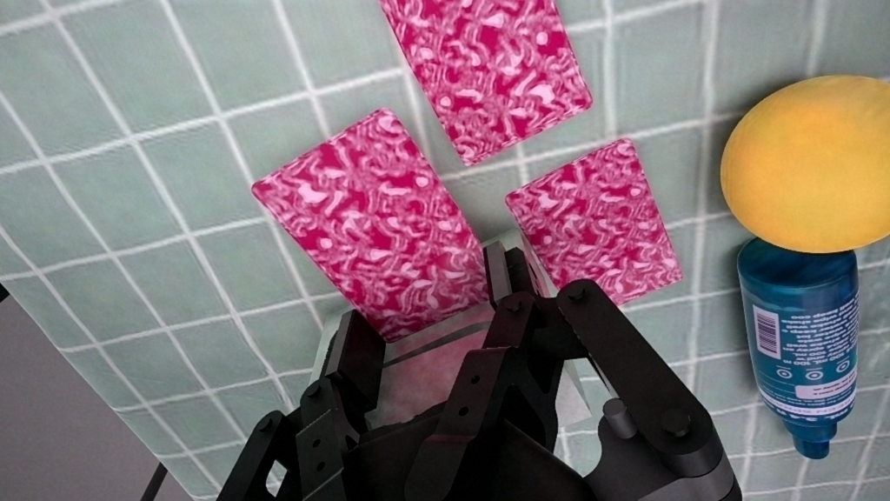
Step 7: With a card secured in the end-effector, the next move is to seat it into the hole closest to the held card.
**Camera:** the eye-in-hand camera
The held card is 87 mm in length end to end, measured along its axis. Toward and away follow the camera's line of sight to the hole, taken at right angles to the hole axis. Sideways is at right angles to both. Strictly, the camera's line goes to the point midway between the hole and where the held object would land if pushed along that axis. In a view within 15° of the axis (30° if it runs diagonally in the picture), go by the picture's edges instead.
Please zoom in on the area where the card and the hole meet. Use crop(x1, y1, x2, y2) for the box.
crop(260, 60, 680, 480)
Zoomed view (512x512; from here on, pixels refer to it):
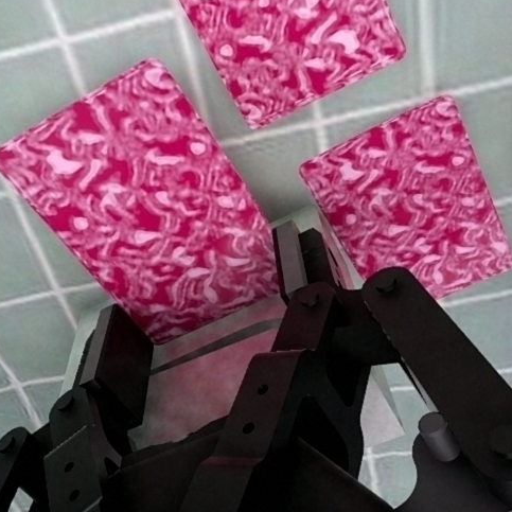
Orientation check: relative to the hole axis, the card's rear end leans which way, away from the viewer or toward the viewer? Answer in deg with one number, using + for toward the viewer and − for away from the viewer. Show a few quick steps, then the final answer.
If it were straight, the card would be seen about 54° from end-on
It's seen about 51° from end-on
Its rear end leans 54 - 51 = 3° toward the viewer, so its leading end points away from the viewer
Answer: +3
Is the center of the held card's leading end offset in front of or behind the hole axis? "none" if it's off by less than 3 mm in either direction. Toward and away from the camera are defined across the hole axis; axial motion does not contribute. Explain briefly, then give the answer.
Leading end at (229, 315), hole at (199, 351)
Gap along the axis ≈ 0.3 mm
Pushed straight in, it lands at (229, 316)
Its miss has a component of 9.4 px away from the viewer
Scale that way ≈ 1.82 px/mm
Offset = 9.4 / 1.82 = 5.2 mm
Answer: behind
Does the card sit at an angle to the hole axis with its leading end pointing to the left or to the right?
right
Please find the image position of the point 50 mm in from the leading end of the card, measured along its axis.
(146, 208)
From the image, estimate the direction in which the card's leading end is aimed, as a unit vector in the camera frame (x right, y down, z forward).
[0.48, 0.70, 0.53]
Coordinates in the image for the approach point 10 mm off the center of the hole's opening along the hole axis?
(183, 331)
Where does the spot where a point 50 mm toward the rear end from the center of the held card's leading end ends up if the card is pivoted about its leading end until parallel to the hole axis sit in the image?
(148, 202)
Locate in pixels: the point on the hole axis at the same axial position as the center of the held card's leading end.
(198, 350)
